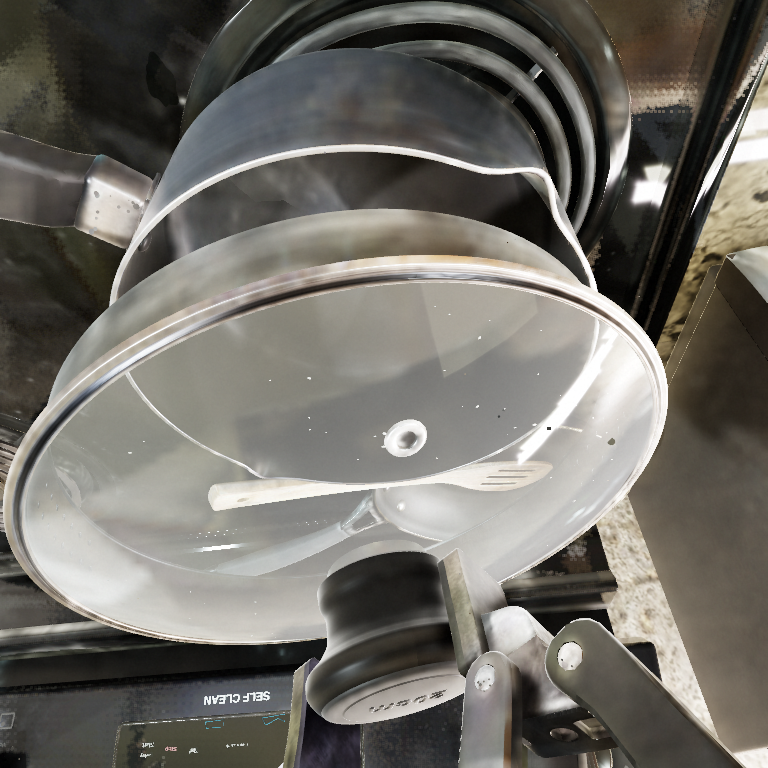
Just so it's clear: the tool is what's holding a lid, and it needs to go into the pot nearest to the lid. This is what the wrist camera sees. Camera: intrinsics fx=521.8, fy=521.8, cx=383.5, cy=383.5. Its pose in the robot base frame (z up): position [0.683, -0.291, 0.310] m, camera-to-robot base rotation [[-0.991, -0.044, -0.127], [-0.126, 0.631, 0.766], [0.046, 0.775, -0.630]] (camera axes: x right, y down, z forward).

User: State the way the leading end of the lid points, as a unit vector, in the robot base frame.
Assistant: [0.16, 0.08, -0.98]
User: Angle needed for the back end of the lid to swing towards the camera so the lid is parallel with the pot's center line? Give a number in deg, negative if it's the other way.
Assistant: -4
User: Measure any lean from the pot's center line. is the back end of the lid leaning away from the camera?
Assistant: no
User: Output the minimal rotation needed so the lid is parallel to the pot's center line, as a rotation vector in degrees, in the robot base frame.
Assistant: [-5, 9, 0]
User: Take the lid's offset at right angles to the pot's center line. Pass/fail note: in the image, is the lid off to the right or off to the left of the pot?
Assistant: Off to the left
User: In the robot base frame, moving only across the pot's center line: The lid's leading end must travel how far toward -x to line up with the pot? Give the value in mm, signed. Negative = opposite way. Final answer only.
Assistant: 5.0
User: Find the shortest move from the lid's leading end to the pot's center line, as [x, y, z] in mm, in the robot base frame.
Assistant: [-5.0, 7.4, 0.0]
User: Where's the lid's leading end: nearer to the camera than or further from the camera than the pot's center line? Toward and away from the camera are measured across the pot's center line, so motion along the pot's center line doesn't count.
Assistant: nearer
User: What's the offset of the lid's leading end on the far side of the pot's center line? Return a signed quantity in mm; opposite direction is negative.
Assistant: -7.9
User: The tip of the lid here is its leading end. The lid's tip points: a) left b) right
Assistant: a
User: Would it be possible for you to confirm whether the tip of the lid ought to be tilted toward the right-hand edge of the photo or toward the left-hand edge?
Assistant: It ought to be tilted toward the right-hand edge.
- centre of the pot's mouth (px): (361, 369)
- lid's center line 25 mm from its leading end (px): (366, 511)
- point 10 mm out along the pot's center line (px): (362, 386)
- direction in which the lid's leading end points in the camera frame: [-0.22, -0.72, 0.66]
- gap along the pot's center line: 48.0 mm
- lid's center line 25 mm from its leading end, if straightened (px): (353, 515)
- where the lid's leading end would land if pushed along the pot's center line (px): (352, 357)
